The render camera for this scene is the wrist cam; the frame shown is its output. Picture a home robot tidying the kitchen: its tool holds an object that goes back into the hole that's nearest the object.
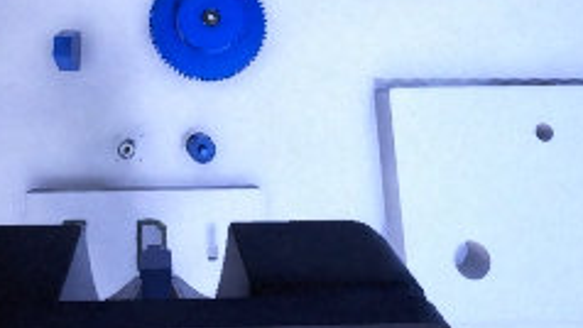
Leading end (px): [156, 265]
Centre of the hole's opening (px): [151, 244]
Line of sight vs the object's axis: 23°
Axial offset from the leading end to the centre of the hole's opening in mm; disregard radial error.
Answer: Can't tell exactly from this far: about 7 to 28 mm. A closer look would help.
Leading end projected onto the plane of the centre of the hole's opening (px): [156, 248]
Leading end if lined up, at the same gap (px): [150, 261]
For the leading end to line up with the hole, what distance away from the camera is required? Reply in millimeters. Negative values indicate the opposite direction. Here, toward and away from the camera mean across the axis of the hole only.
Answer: -1
